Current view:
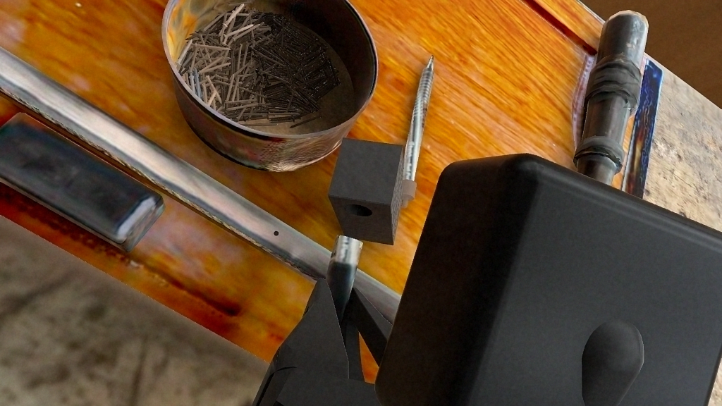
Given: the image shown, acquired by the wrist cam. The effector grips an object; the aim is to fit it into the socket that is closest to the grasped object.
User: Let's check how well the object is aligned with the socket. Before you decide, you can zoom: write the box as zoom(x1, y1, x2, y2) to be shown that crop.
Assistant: zoom(290, 180, 430, 320)
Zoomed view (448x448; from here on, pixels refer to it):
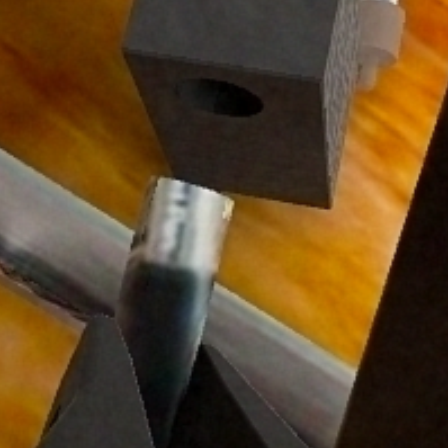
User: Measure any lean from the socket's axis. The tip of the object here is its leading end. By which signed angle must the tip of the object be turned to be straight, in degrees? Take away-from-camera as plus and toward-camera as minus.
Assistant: +10.4°
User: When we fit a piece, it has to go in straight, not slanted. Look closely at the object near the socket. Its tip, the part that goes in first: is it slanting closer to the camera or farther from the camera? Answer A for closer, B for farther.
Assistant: A
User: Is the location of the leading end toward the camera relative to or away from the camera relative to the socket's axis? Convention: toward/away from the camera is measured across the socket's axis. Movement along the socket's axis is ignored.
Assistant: Away
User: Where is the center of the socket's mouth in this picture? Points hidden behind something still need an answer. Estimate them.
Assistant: (218, 97)
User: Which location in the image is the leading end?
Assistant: (192, 188)
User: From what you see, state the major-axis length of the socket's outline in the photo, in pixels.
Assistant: 93 px
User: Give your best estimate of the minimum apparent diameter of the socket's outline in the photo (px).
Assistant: 33 px
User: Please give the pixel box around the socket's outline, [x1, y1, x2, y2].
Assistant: [172, 77, 264, 116]
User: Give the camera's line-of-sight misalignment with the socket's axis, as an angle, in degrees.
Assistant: 69.0 deg
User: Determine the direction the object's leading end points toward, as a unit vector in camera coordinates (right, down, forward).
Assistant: [0.25, -0.95, 0.20]
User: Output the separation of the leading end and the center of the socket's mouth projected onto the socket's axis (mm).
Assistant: 14 mm
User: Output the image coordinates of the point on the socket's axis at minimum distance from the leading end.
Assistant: (197, 185)
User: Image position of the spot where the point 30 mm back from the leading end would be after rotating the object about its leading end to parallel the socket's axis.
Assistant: (145, 386)
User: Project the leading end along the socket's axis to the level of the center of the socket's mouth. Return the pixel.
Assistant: (212, 102)
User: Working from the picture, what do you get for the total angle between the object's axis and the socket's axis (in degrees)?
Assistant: 10.5 deg
